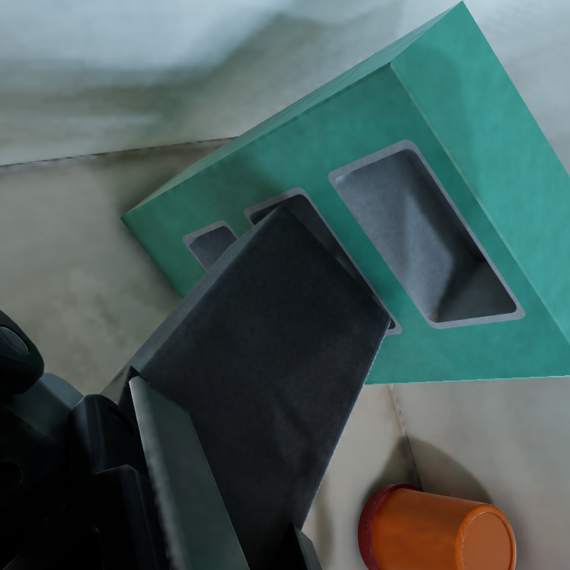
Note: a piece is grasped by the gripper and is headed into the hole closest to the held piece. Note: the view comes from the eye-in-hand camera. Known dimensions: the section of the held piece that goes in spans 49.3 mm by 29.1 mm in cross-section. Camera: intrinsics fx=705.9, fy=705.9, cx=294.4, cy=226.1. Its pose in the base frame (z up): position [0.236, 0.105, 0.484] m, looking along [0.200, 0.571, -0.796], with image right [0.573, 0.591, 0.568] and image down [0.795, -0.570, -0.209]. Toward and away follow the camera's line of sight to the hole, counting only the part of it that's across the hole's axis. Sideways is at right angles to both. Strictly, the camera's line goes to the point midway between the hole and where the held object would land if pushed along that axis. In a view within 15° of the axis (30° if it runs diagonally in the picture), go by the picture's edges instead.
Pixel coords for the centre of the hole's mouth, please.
(320, 270)

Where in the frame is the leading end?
(310, 280)

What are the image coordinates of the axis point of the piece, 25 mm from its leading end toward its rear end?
(278, 329)

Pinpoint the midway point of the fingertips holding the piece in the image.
(185, 487)

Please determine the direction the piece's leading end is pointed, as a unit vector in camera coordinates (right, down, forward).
[0.37, -0.49, 0.79]

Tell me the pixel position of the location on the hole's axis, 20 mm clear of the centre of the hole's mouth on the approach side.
(282, 310)

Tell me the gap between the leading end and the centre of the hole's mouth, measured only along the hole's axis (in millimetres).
5 mm

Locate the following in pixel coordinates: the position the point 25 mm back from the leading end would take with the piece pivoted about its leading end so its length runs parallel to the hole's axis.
(260, 333)

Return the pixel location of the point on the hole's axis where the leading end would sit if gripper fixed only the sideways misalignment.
(310, 280)

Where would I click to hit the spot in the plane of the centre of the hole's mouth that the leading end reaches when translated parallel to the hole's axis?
(319, 270)

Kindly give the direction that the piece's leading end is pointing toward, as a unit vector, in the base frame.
[-0.02, 0.95, -0.31]

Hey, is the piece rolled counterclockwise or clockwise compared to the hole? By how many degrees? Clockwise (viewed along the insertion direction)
counterclockwise, 8 deg

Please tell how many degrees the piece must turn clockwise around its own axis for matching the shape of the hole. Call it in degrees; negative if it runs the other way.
8

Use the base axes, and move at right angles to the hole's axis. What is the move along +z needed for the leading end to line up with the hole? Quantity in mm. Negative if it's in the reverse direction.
0

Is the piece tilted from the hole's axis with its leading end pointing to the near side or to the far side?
far side

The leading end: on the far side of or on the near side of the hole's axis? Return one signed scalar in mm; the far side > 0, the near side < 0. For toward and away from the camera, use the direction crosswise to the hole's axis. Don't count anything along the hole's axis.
0

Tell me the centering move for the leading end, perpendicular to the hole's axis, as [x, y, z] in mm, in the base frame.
[-0.1, 0.0, 0.3]

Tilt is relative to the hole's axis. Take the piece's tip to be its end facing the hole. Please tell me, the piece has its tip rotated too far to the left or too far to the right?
Too far to the left.

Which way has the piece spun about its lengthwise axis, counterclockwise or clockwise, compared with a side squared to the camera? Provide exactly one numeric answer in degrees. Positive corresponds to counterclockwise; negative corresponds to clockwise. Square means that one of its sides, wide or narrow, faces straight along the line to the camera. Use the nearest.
-18
